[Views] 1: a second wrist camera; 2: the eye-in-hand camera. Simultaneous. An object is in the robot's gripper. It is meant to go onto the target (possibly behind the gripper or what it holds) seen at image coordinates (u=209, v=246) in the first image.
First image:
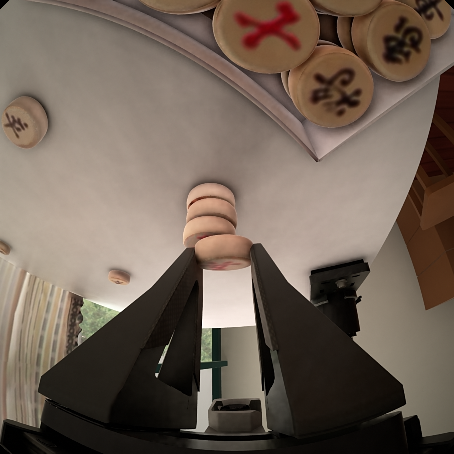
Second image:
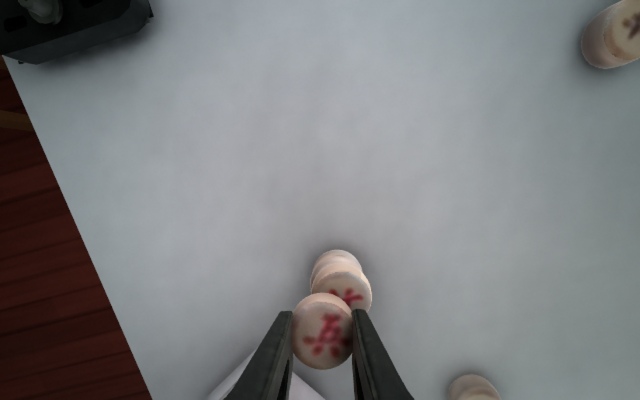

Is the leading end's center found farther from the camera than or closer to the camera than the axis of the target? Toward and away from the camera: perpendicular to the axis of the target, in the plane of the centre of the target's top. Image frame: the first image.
Closer
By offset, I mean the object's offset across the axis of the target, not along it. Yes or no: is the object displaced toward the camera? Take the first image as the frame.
Yes
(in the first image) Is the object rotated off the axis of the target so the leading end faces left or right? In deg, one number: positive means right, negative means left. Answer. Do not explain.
-2.0
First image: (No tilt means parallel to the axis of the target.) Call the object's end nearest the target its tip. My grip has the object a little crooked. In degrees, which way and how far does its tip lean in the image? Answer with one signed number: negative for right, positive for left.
2.0°
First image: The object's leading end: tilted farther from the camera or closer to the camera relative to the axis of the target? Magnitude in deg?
Closer, 9.7°
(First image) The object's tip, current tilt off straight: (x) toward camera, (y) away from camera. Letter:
x
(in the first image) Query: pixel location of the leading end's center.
(224, 243)
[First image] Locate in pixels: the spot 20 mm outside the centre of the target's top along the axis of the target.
(208, 285)
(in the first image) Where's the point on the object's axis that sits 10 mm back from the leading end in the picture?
(224, 265)
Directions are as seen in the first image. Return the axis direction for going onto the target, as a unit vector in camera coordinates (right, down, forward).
[-0.01, -0.84, 0.55]
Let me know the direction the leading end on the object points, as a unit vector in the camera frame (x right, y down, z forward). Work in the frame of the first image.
[-0.04, -0.92, 0.40]
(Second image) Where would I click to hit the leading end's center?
(322, 323)
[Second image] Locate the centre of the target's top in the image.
(341, 300)
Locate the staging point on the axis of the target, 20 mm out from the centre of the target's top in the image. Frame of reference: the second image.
(346, 333)
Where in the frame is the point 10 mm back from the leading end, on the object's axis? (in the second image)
(322, 336)
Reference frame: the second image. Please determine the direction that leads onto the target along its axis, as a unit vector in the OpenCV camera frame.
[0.02, -0.14, 0.99]
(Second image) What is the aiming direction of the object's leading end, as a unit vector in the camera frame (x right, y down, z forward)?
[0.03, 0.03, 1.00]
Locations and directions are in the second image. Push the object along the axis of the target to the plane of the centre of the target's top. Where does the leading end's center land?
(322, 317)
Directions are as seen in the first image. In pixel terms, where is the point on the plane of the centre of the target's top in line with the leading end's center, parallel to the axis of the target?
(223, 237)
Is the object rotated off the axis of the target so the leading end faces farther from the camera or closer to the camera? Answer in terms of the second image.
Farther
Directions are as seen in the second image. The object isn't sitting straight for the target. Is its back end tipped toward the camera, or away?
Toward
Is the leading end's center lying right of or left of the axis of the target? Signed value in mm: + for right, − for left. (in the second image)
-8.6
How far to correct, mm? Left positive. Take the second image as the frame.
-8.6 mm
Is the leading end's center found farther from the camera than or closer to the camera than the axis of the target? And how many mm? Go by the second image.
Farther, 7.7 mm
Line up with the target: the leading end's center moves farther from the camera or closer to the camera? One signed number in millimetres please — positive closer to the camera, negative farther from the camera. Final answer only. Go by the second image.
7.7
